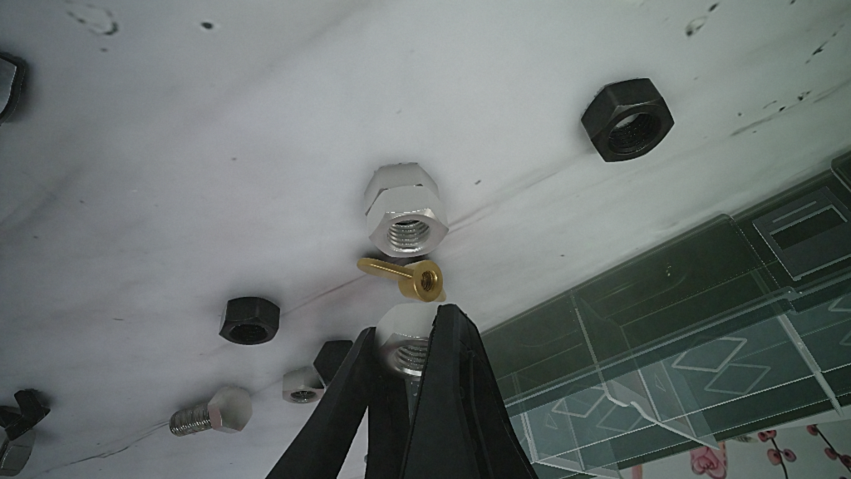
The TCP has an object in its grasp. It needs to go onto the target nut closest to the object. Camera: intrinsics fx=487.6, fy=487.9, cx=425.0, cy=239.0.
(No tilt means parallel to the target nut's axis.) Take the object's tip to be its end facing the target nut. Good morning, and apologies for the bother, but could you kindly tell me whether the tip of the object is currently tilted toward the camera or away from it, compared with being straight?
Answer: Away
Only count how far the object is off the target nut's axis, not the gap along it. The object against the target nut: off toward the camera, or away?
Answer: away
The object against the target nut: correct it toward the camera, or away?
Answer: toward the camera
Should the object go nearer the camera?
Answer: Yes
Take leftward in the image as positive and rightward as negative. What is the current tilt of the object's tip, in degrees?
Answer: -10°
